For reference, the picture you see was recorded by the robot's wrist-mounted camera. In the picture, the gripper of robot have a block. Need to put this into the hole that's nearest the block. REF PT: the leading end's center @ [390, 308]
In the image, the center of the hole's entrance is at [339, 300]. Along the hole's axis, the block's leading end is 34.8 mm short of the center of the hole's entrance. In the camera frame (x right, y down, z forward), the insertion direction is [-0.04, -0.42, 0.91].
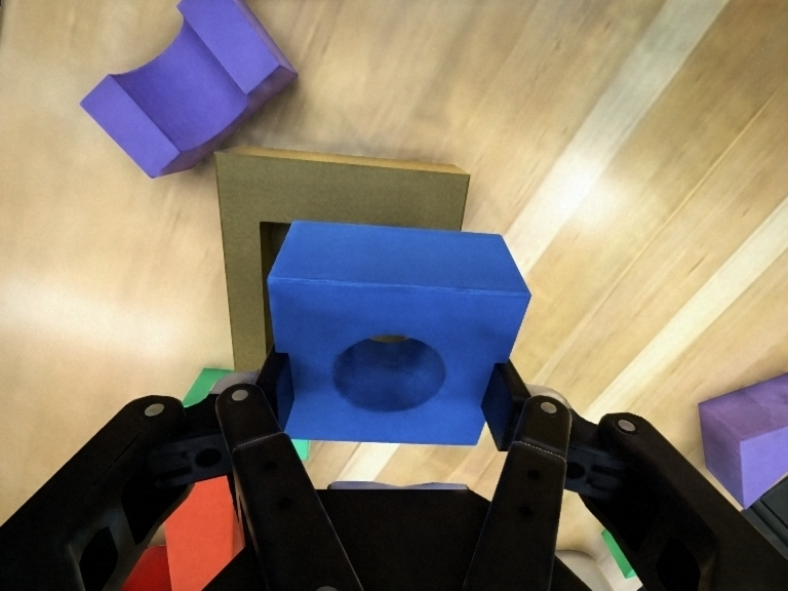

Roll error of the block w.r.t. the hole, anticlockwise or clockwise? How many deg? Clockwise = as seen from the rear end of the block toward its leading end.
1° anticlockwise

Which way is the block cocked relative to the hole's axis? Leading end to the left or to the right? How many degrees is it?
0°

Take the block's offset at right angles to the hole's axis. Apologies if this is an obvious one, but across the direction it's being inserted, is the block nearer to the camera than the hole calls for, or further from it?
nearer

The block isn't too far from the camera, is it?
No, it isn't.

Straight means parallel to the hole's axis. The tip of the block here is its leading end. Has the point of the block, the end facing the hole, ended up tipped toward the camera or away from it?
Toward the camera

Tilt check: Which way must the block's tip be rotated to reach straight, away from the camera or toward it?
The tip must be rotated 12° away from the camera.
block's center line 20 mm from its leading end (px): [391, 342]
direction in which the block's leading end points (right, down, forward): [-0.02, -0.60, 0.80]
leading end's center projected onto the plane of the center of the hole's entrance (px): [388, 277]
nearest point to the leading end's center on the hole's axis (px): [333, 336]
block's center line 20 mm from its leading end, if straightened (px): [392, 333]
